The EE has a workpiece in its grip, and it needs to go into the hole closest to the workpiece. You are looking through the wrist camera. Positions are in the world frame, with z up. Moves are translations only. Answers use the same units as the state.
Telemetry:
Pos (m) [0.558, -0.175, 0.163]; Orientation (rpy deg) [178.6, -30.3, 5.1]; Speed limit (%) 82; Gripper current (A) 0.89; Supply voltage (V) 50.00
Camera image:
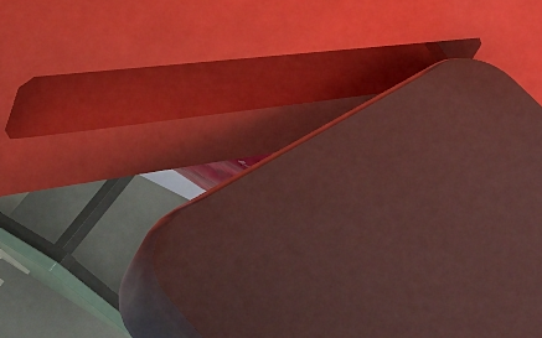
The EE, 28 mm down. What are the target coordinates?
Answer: [0.558, -0.175, 0.135]
